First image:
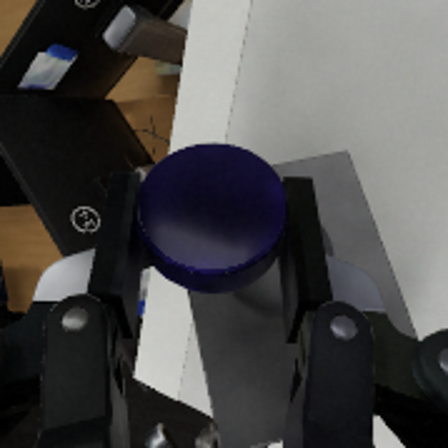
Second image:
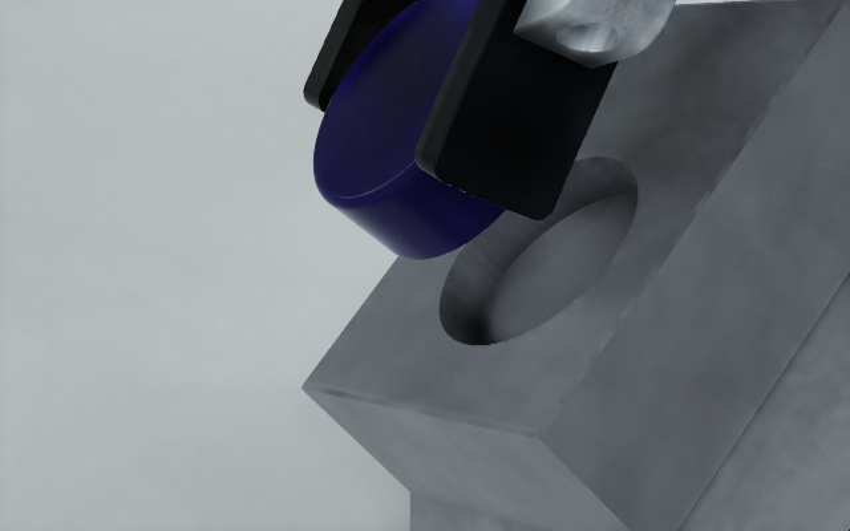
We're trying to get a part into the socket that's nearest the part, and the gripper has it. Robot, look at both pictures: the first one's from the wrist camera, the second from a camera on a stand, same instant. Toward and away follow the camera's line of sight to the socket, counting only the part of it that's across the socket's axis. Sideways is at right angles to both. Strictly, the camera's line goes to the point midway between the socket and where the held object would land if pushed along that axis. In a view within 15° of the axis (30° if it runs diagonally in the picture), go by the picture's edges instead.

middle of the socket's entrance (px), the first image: (275, 254)
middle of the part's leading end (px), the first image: (211, 226)
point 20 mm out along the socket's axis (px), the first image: (285, 241)
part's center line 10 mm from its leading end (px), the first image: (212, 211)
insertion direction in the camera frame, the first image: [-0.03, 0.36, 0.93]
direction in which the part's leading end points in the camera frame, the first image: [-0.01, 0.51, 0.86]
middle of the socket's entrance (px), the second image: (536, 250)
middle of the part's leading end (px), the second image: (472, 150)
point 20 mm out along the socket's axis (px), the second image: (463, 172)
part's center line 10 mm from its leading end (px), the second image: (425, 115)
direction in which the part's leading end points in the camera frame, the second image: [0.72, 0.51, 0.48]
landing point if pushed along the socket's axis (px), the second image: (599, 287)
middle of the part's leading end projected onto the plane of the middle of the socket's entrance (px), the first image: (208, 252)
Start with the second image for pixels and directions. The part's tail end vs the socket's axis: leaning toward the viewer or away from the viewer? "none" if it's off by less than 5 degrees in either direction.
none
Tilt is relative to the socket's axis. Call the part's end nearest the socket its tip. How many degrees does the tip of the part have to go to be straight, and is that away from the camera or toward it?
3°, toward the camera
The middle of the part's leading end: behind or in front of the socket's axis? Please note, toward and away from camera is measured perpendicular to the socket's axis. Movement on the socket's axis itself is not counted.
in front
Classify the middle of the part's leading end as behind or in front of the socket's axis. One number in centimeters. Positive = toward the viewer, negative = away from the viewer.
+2.39
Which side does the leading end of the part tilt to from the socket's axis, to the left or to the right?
right
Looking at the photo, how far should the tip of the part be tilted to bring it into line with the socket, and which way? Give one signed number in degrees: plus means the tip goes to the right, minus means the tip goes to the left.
-9°
